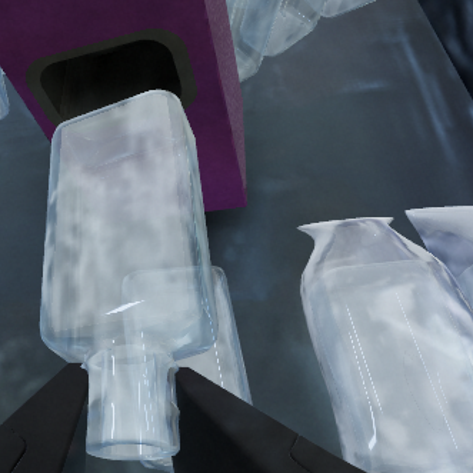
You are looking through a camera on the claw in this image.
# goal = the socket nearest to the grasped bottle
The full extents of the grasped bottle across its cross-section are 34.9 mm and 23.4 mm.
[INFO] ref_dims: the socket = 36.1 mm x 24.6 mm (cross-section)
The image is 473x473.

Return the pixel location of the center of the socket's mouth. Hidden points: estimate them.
(110, 87)

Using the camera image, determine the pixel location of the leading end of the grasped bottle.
(122, 133)

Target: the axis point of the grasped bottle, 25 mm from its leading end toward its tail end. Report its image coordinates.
(124, 208)

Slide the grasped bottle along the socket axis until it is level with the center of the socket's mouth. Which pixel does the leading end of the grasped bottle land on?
(125, 94)

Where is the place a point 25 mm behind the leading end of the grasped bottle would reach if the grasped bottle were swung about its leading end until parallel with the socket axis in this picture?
(115, 213)

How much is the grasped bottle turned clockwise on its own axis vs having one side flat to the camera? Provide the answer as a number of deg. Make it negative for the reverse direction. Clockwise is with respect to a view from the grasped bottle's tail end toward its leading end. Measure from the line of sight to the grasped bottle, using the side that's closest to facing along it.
-20.6

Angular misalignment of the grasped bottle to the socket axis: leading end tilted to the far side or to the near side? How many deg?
5.3° to the far side

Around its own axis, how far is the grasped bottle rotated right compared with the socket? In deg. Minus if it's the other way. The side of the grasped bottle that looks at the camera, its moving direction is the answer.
-4.1

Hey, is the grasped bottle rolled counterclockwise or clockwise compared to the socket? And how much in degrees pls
4.1° counterclockwise

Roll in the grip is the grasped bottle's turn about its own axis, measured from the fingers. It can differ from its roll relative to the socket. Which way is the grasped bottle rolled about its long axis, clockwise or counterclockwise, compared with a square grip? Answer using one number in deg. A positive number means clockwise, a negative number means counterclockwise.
-27.4

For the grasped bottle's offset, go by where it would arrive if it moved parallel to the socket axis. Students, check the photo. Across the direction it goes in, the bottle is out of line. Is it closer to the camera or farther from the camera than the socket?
Farther

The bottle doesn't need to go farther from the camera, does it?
No, it doesn't.

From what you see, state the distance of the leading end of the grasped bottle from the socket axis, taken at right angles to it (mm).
4.8
